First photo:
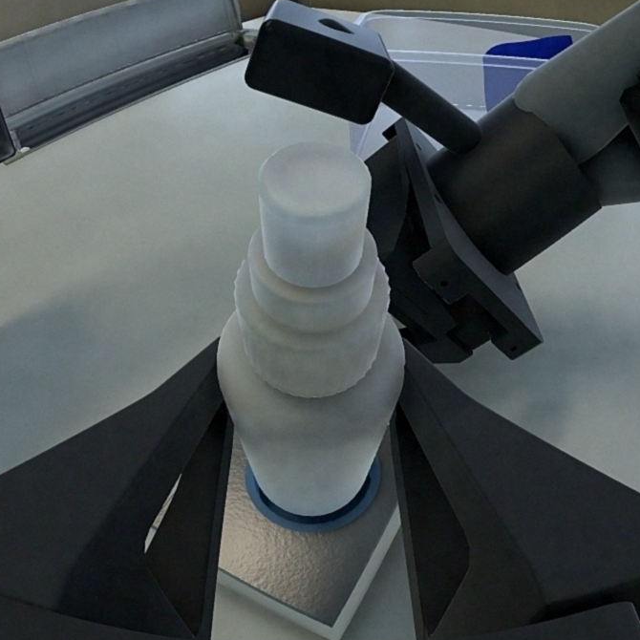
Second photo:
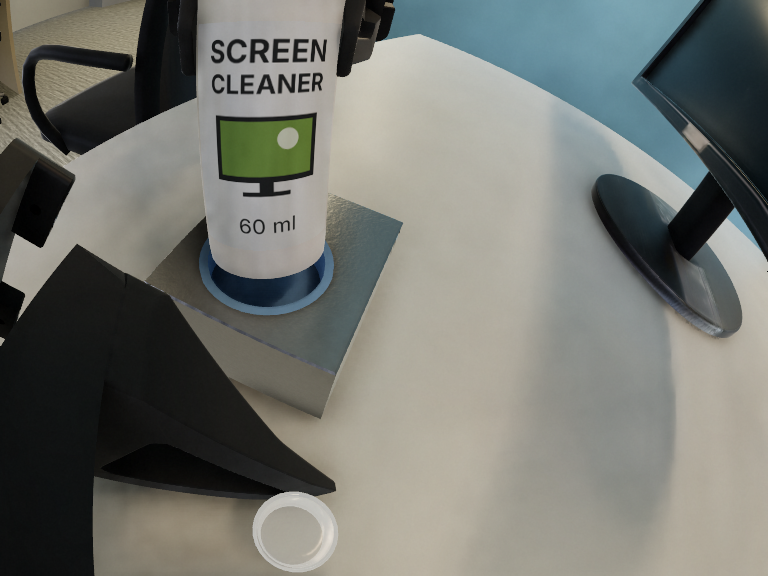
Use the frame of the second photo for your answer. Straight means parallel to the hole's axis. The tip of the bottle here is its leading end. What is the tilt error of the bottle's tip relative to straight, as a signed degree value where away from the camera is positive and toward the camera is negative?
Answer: -13°

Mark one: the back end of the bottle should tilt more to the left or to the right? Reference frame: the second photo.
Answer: right

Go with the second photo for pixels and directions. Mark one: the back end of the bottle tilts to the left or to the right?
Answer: left

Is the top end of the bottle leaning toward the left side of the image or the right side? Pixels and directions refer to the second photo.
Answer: Left side
